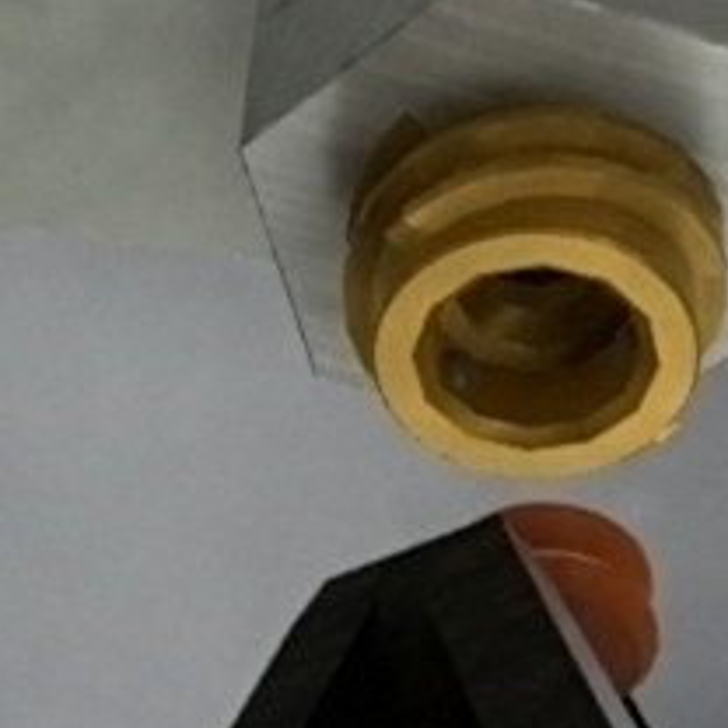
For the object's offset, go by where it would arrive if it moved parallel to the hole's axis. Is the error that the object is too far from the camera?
No
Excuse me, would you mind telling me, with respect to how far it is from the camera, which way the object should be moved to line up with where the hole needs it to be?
Farther from the camera
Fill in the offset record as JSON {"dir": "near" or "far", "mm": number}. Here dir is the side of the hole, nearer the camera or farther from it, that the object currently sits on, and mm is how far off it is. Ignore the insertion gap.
{"dir": "near", "mm": 5.0}
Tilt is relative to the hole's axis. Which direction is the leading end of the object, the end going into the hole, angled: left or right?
left
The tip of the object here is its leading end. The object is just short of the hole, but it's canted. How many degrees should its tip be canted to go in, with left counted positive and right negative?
-3°
